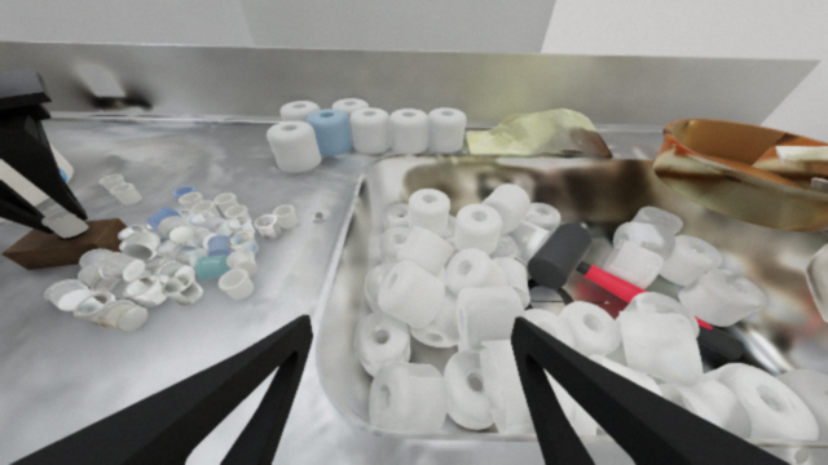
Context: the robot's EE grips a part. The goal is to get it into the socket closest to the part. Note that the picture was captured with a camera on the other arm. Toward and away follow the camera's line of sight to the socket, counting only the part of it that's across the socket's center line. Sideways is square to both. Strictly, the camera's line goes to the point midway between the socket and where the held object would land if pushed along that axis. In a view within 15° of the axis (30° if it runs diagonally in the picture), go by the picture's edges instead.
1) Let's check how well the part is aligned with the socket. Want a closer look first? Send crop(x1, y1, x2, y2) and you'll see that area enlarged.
crop(10, 150, 140, 280)
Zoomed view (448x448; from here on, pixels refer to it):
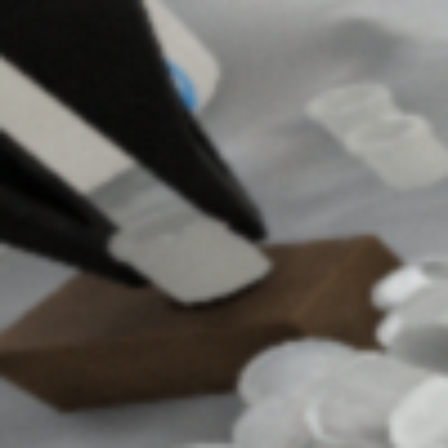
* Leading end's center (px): (226, 281)
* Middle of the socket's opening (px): (220, 286)
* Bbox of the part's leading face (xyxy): [178, 261, 272, 303]
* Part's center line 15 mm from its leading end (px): (169, 233)
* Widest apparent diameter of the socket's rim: 106 px
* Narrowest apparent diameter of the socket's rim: 35 px
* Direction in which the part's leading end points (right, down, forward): [0.08, 0.78, 0.63]
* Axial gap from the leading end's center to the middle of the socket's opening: 2 mm
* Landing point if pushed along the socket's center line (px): (235, 288)
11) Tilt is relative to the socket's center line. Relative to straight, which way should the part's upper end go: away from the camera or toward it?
Its upper end should go toward the camera.
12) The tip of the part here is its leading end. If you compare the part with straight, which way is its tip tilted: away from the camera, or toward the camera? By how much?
Toward the camera, 7 degrees
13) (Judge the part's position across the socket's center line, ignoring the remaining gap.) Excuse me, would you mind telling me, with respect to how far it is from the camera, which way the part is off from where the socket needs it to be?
Too near the camera
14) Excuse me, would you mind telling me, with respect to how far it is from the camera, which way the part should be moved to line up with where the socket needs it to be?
Farther from the camera
